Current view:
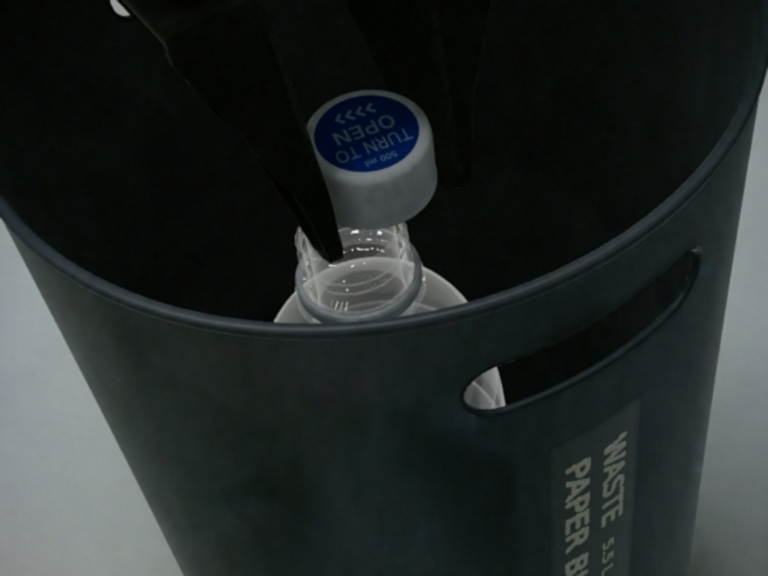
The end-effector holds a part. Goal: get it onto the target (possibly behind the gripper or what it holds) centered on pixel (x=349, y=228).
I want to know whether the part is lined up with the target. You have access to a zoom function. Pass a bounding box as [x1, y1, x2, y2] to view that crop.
[180, 40, 480, 340]
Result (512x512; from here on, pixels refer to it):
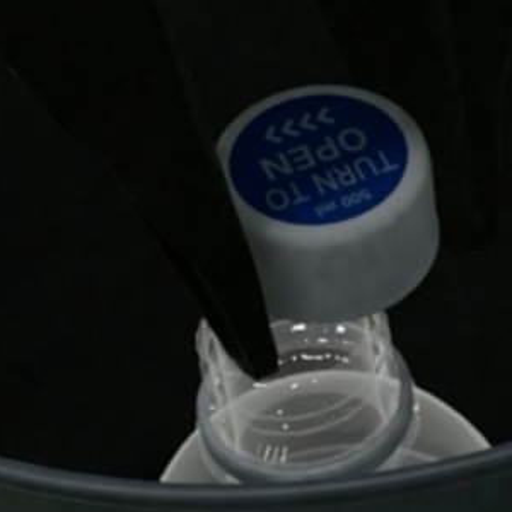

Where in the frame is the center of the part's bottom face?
(328, 240)

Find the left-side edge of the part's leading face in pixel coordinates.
(218, 257)

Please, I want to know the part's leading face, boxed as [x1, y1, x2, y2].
[217, 158, 439, 325]

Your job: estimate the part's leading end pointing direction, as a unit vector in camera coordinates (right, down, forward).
[0.08, 0.62, 0.78]

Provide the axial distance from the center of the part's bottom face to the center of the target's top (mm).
8.3

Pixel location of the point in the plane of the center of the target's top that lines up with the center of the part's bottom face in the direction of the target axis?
(335, 281)

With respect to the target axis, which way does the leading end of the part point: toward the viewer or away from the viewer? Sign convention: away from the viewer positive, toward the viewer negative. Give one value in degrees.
4

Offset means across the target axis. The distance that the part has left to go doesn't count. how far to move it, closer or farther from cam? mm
closer, 6.3 mm

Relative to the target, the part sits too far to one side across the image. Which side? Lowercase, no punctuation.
right

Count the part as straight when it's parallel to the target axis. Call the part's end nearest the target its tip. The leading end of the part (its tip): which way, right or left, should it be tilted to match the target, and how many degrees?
Right, 2°

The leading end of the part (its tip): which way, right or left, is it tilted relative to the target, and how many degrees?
Left, 2°

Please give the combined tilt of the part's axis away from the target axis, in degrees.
4

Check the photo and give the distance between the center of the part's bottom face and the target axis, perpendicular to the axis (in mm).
9.7
